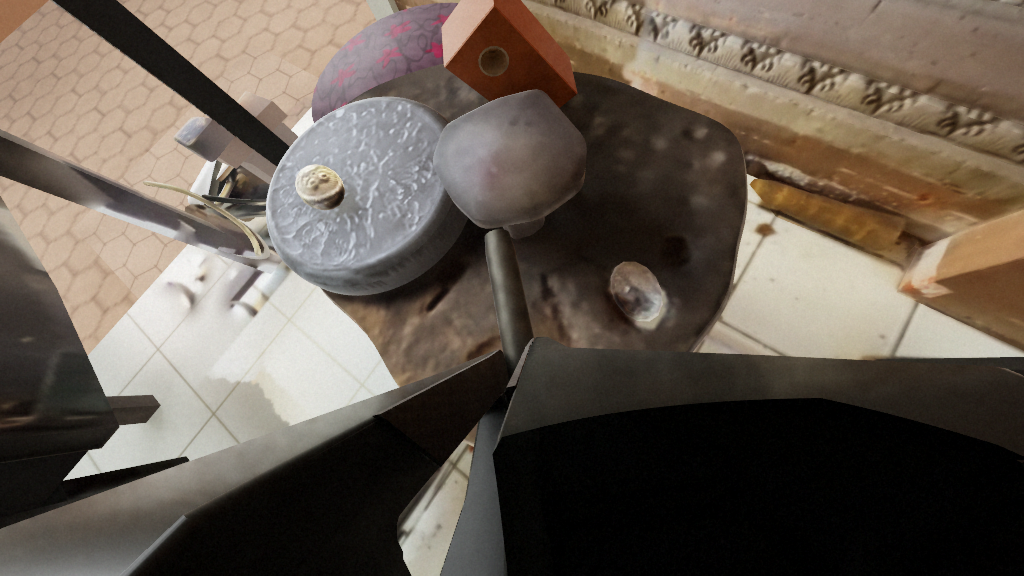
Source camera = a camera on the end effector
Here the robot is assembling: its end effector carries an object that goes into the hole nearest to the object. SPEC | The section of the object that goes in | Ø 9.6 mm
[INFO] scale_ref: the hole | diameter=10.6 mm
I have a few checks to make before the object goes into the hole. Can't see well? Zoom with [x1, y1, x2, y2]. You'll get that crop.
[220, 30, 680, 490]
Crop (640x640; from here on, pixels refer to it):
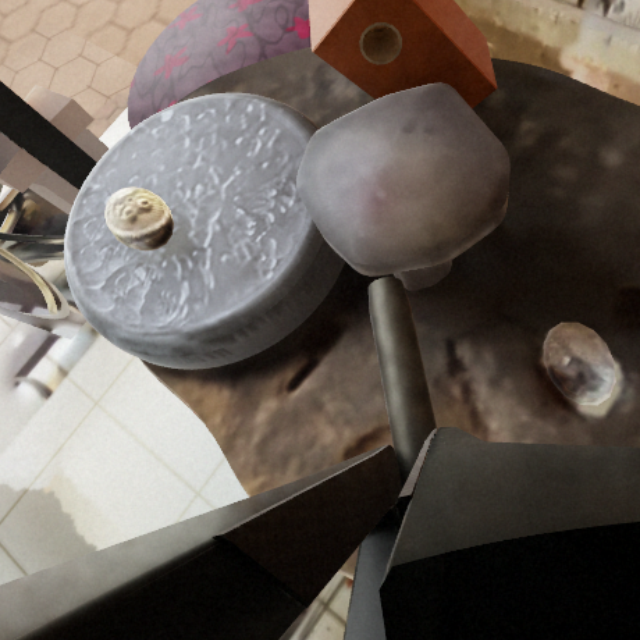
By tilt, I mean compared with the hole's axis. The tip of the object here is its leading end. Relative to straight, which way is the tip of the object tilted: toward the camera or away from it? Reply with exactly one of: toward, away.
away
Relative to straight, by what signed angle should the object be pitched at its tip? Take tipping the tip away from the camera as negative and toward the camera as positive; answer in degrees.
+3°
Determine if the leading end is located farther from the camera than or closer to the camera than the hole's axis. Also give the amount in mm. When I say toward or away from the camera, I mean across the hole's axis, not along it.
Farther, 0.4 mm
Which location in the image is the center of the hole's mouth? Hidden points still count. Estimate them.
(380, 44)
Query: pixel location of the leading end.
(385, 286)
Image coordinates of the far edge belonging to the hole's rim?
(382, 61)
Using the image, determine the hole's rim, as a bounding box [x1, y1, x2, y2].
[362, 25, 399, 61]
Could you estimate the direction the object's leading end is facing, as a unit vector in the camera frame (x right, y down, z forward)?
[-0.19, -0.92, 0.34]
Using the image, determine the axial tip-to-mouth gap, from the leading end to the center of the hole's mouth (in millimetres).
76.7 mm
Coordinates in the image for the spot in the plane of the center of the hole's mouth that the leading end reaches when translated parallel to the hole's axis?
(359, 48)
